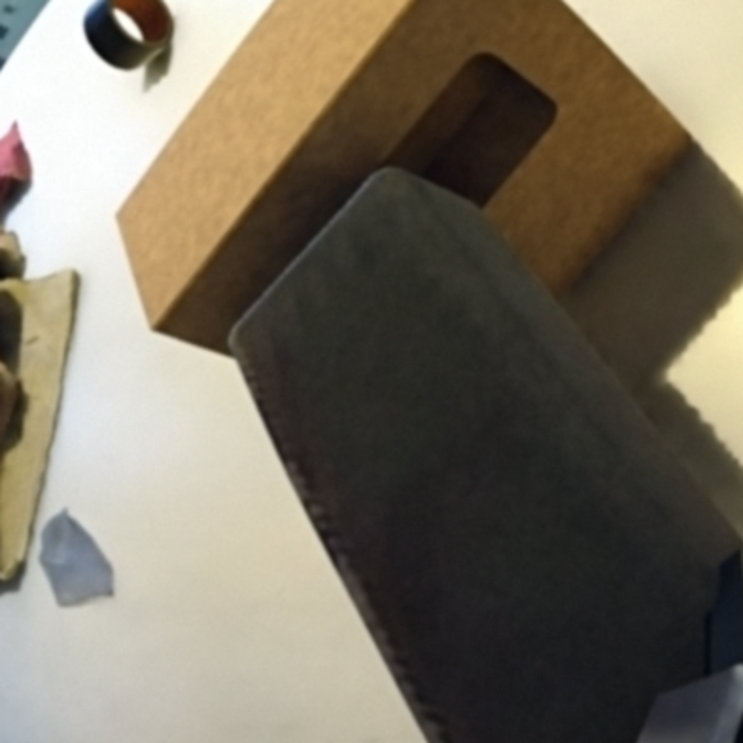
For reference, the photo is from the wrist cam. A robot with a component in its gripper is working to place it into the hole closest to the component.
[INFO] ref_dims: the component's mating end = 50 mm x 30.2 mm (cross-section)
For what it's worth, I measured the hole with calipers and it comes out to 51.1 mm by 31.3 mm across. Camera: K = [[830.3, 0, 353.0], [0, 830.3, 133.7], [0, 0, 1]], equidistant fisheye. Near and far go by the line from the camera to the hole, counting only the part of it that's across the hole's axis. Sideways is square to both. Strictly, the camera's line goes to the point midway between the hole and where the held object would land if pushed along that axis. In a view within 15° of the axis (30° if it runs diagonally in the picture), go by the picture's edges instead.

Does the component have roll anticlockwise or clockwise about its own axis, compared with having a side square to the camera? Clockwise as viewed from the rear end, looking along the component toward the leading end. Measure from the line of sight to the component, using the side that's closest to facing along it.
Anticlockwise
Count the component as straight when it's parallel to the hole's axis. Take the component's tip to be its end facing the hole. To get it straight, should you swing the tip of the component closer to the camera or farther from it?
farther
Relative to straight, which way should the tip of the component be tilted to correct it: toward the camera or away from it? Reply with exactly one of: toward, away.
away
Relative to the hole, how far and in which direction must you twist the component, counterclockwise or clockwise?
Twist it 2° clockwise.
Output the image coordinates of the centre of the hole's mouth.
[447, 171]
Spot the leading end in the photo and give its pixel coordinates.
[345, 266]
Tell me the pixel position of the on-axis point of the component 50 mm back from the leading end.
[475, 476]
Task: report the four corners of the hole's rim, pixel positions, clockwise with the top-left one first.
[481, 38], [564, 110], [417, 284], [319, 237]
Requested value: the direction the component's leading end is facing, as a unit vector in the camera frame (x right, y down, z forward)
[-0.42, -0.58, 0.70]
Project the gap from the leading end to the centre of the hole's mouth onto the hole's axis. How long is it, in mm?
10.2 mm
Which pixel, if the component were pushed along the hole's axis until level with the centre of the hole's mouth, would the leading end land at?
[326, 236]
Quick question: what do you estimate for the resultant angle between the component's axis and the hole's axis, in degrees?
8 degrees
